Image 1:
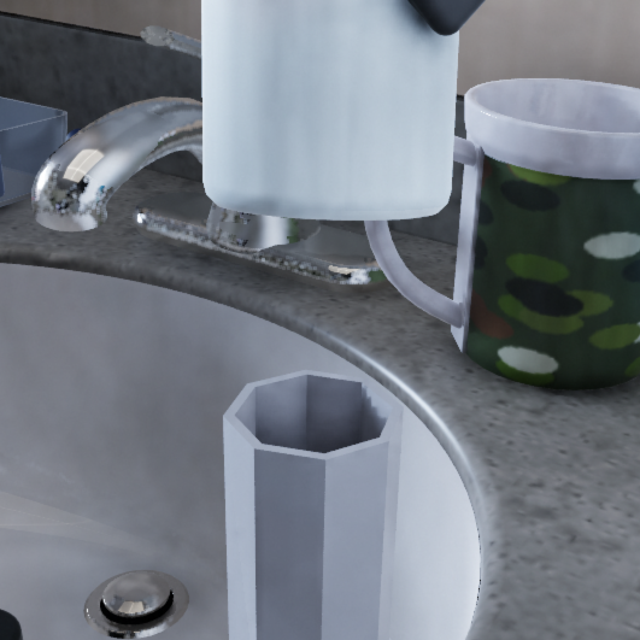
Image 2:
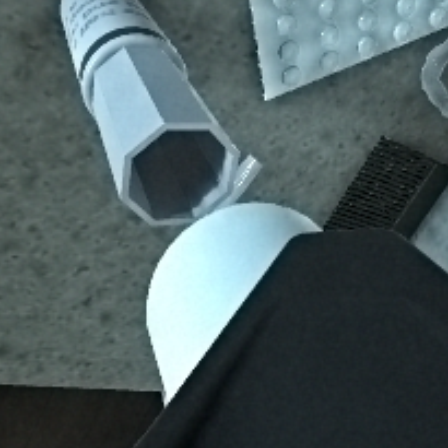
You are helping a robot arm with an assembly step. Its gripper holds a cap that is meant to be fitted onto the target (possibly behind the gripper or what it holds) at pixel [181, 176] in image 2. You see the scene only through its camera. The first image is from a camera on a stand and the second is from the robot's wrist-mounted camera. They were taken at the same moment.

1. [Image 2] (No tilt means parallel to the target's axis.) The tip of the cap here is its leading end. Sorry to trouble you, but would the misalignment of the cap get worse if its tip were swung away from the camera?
Yes

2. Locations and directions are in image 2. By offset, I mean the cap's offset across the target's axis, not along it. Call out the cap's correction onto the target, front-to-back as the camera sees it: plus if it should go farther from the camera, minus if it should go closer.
-2.7 mm
